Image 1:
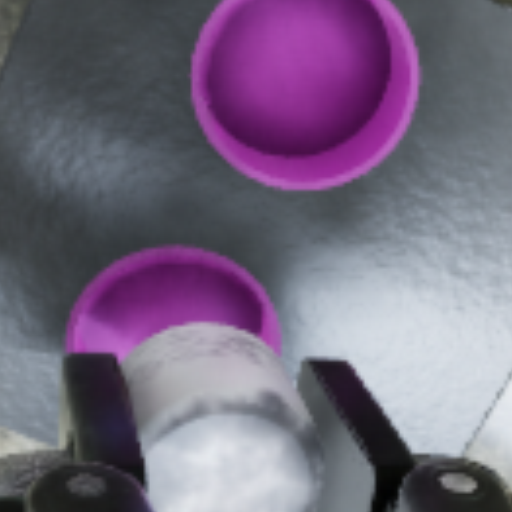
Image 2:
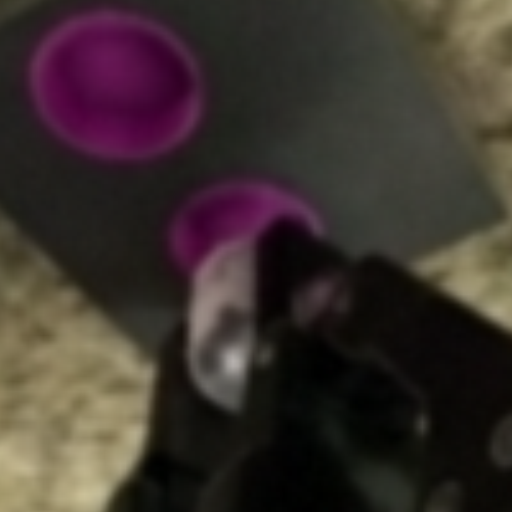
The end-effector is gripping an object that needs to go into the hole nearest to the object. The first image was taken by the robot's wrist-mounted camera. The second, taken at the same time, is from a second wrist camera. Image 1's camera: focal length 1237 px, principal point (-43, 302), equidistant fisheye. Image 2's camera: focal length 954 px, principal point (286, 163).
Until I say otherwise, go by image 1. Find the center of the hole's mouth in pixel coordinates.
(173, 347)
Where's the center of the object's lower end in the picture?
(197, 414)
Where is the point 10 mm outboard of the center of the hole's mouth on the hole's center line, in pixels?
(175, 375)
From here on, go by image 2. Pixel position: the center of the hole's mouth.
(245, 243)
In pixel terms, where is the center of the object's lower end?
(262, 292)
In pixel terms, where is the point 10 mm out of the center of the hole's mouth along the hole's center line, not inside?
(243, 274)
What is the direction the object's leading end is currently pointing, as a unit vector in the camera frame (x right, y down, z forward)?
[-0.04, -0.50, 0.86]
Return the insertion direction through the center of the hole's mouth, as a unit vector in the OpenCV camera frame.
[0.01, -0.58, 0.81]
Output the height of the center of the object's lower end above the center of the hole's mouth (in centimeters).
1.6 cm
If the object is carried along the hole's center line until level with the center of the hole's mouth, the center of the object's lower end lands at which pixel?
(265, 241)
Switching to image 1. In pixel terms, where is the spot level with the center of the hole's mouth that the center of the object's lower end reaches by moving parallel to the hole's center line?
(192, 366)
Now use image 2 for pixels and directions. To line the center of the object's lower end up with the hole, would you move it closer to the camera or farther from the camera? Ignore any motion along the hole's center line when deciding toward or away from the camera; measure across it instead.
Farther
